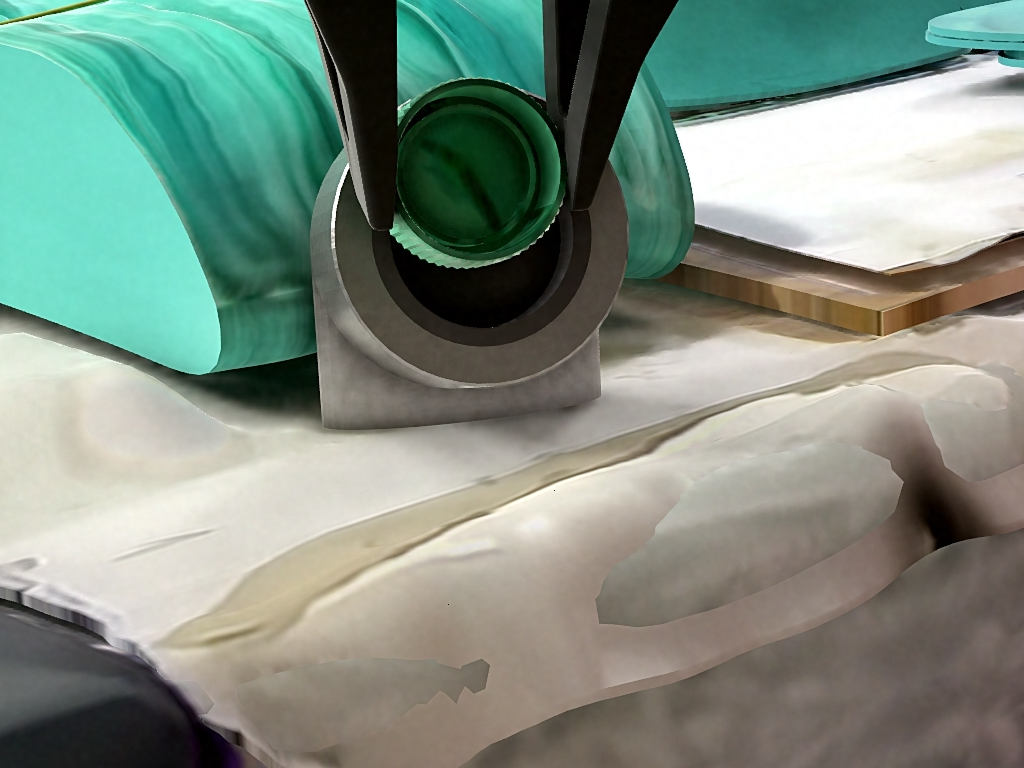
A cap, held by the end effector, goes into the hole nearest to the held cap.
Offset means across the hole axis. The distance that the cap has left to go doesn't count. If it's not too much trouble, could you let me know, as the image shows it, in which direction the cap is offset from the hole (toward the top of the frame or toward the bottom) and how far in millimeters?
Toward the top of the frame, 8.8 mm

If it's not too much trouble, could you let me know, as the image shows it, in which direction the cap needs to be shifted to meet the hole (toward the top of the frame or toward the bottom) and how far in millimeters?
Toward the bottom of the frame, 8.8 mm
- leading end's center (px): (459, 177)
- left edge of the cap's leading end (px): (368, 176)
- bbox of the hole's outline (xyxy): [390, 141, 573, 327]
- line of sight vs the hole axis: 12.0°
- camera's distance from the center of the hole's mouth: 53.2 cm

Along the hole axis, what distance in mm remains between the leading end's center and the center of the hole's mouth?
Hard to tell when looking along the axis: roughly 0 to 24 mm. A side view would settle it.
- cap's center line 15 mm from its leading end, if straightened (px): (476, 170)
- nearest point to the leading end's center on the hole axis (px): (497, 229)
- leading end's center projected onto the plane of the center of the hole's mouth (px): (445, 183)
